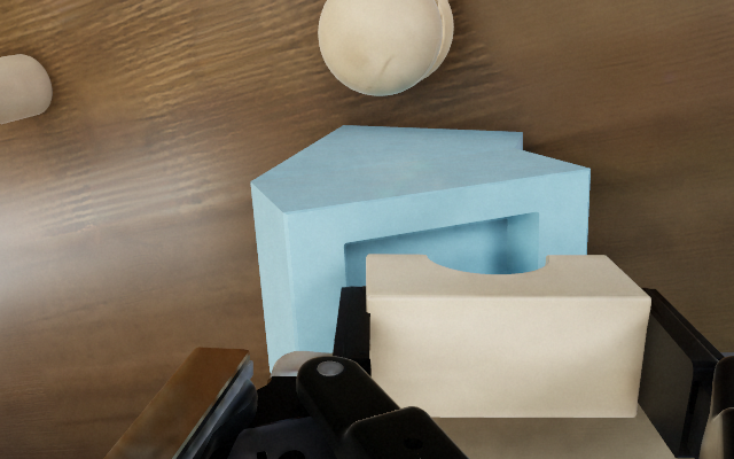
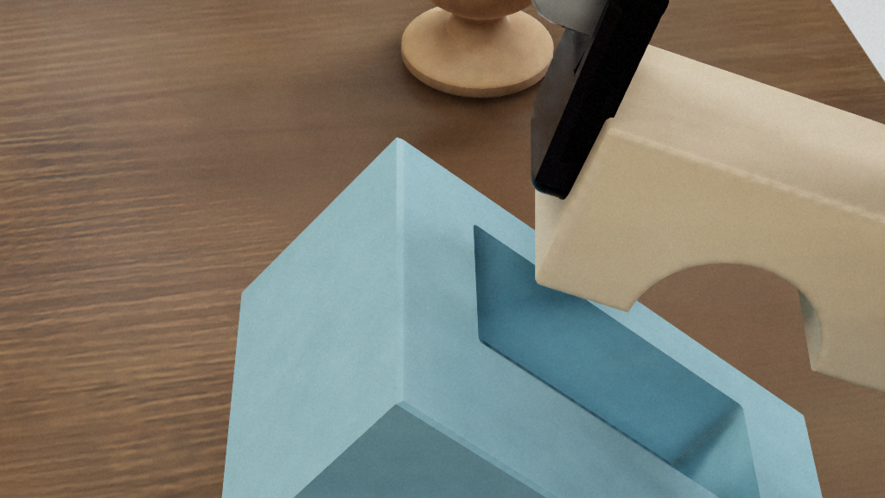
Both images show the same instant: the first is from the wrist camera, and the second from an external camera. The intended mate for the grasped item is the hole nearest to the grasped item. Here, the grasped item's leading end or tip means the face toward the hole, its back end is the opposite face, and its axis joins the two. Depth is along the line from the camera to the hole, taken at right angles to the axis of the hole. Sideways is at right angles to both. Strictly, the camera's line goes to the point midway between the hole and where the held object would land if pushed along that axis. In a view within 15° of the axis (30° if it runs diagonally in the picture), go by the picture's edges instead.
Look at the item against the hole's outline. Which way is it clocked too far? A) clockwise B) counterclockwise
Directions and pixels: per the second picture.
A
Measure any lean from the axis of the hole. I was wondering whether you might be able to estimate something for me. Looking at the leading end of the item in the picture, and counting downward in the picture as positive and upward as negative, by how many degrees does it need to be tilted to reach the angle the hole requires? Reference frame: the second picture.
-17°
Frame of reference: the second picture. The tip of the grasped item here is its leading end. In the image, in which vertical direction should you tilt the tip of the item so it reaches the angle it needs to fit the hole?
Up
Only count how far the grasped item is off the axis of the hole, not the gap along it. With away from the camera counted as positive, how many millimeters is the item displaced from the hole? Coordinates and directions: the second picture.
-1.2 mm
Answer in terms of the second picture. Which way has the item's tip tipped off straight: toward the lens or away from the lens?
Away from the lens, by 11°.
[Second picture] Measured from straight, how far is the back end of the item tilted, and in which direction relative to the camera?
11°, toward the camera
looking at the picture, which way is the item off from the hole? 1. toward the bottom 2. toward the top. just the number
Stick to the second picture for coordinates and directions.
2
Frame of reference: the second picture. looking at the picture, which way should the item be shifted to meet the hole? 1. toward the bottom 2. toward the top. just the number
1
